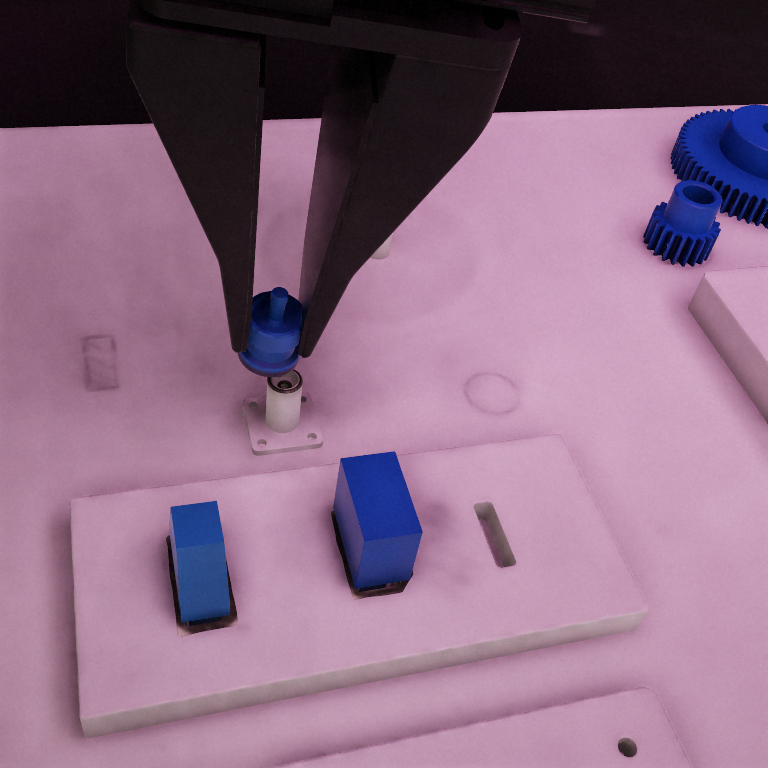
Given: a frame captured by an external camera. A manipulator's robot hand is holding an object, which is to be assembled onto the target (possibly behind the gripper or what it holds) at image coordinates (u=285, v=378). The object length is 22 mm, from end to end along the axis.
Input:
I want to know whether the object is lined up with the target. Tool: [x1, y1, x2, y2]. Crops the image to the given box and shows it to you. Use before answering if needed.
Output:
[190, 230, 380, 420]
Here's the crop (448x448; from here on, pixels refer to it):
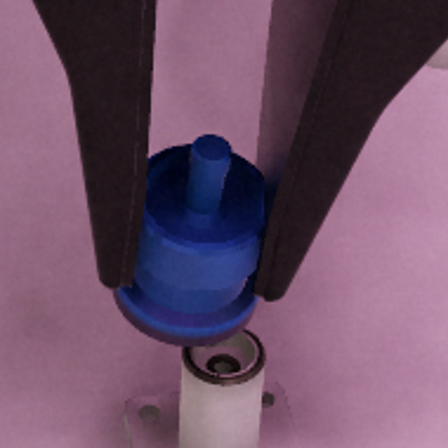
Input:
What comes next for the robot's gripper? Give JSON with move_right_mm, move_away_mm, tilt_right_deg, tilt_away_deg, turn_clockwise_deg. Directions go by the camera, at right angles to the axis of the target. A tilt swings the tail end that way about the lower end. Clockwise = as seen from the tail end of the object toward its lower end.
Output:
{"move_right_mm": 4.2, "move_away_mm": -1.6, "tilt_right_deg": -5, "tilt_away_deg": 9, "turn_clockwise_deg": 0}
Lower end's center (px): (185, 290)
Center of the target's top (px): (224, 351)
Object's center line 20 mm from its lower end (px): (209, 162)
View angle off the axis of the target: 44°
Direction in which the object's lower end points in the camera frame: [-0.21, 0.56, 0.80]
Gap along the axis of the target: 6.7 mm
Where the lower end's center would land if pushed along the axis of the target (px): (183, 337)
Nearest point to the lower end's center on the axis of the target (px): (227, 304)
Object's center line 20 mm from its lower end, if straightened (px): (192, 136)
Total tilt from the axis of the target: 10°
